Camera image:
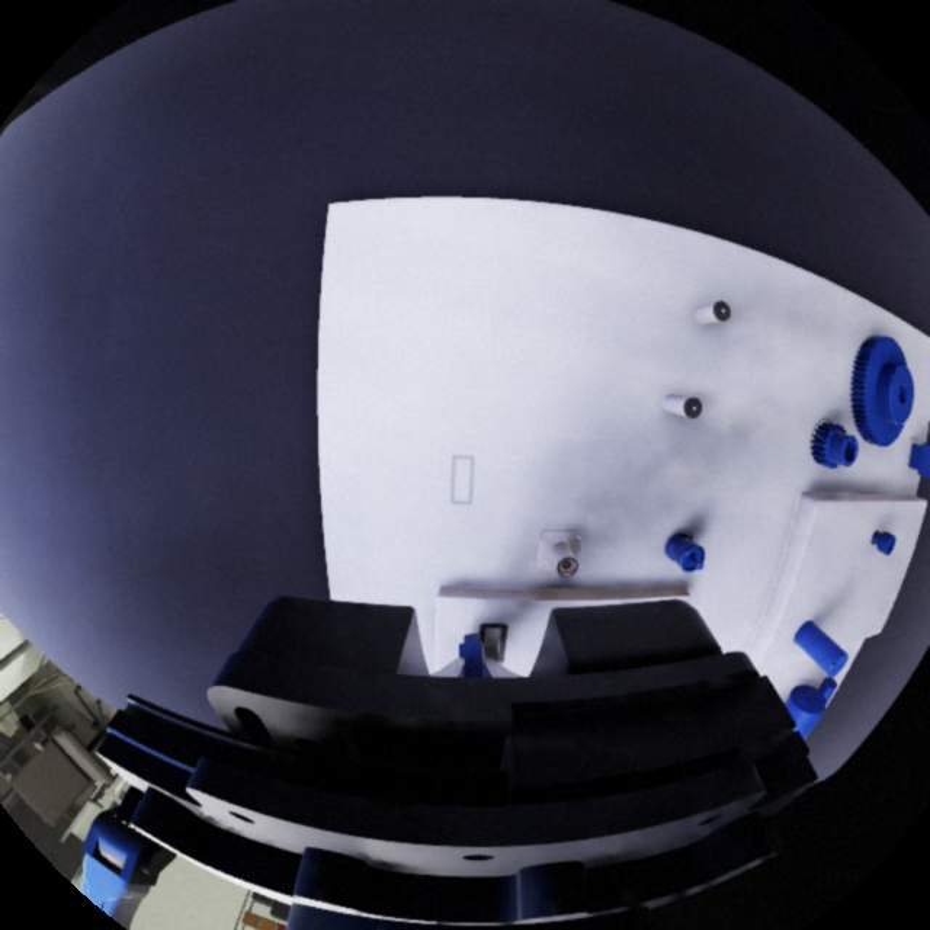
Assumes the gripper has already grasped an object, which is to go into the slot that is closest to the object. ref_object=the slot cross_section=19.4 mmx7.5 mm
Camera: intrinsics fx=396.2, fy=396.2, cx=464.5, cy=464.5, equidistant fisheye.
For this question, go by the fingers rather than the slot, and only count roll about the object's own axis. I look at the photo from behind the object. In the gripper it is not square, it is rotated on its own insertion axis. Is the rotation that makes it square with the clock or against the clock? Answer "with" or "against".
with

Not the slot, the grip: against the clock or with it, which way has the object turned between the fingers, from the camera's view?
against

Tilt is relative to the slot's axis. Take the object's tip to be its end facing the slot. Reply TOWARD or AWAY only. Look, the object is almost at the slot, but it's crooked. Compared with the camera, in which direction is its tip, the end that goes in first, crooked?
AWAY

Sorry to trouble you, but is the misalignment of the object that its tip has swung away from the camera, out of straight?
Yes

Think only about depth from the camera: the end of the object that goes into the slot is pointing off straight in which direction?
Away from the camera

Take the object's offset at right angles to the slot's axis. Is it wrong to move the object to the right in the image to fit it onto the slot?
No

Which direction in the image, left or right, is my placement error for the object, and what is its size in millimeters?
Left, 7.6 mm

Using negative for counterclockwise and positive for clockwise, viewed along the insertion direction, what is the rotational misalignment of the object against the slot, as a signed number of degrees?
-12°

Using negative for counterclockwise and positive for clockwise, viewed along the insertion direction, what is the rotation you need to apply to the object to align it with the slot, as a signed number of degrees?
+12°

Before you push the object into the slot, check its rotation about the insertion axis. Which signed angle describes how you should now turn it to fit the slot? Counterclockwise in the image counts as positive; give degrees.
-12°
